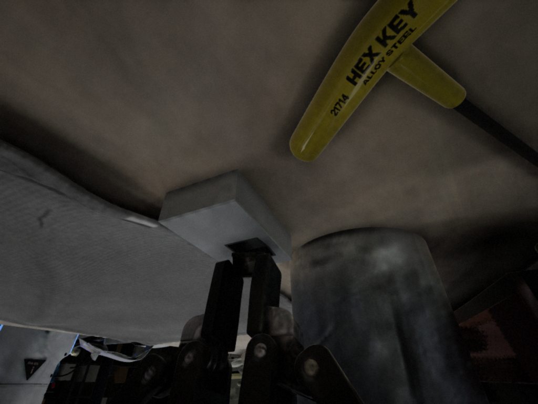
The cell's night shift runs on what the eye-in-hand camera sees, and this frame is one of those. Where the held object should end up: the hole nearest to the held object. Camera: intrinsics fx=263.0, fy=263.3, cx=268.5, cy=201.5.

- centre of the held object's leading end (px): [251, 257]
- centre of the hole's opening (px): [251, 250]
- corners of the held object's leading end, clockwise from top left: [231, 252], [266, 251], [269, 262], [239, 262]
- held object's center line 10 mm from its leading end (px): [251, 276]
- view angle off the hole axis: 65°
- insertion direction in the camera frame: [-0.01, -0.81, 0.59]
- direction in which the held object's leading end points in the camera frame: [0.01, -0.89, 0.45]
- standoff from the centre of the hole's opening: 5.9 mm
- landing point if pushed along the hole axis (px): [252, 247]
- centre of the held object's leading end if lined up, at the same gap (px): [251, 260]
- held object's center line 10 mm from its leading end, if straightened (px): [251, 275]

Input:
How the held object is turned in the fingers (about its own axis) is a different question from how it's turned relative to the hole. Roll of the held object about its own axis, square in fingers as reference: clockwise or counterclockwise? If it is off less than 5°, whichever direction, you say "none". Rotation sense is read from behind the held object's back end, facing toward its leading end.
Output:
clockwise

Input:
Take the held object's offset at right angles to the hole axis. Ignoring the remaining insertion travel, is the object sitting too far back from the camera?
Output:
No.

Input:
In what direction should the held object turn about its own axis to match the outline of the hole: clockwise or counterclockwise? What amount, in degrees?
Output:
19° counterclockwise

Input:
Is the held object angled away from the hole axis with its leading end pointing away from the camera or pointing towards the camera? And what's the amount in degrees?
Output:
9° towards
